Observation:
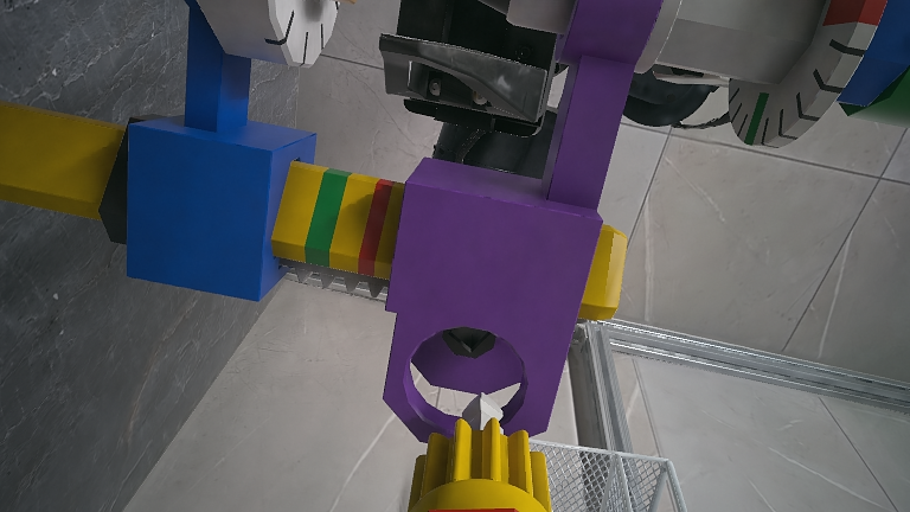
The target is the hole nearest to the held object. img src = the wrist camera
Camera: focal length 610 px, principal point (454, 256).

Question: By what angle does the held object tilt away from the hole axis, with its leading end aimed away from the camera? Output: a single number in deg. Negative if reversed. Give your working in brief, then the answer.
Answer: If it were straight, the held object would be seen about 31° from end-on
It's seen about 37° from end-on
Its back end leans 37 - 31 = 6° away from the camera, so its leading end points toward the camera
=> -6

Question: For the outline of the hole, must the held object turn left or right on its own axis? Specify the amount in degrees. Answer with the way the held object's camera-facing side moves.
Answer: 1° right

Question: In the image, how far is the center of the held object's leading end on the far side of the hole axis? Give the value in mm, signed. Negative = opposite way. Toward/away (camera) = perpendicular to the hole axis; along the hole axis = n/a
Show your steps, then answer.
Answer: Leading end at (482, 402), hole at (469, 333)
Gap along the axis ≈ 30.0 mm
Pushed straight in, it lands at (484, 346)
Its miss has a component of 12.0 px away from the camera
Scale that way ≈ 3.2 px/mm
Offset = 12.0 / 3.2 = 3.8 mm
=> 3.8

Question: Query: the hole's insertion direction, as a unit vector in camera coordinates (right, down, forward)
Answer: [0.06, -0.30, 0.95]

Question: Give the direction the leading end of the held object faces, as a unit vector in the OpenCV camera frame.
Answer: [0.05, -0.39, 0.92]

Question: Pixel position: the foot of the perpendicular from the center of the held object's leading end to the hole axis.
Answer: (464, 386)
